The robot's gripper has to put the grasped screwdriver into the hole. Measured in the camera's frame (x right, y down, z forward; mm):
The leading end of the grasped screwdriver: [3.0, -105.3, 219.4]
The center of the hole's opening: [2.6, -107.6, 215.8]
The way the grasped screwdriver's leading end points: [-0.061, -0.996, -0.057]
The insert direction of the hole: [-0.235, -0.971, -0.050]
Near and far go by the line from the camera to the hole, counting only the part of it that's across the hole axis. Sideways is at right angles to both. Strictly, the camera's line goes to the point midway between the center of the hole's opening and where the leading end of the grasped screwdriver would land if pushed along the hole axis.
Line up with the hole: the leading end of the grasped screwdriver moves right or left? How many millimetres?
0.6 mm right
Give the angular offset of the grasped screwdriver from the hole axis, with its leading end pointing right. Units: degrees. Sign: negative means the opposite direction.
10
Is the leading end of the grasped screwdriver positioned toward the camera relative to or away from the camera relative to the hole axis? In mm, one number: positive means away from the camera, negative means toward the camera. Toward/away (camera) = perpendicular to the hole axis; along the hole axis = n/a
3.5
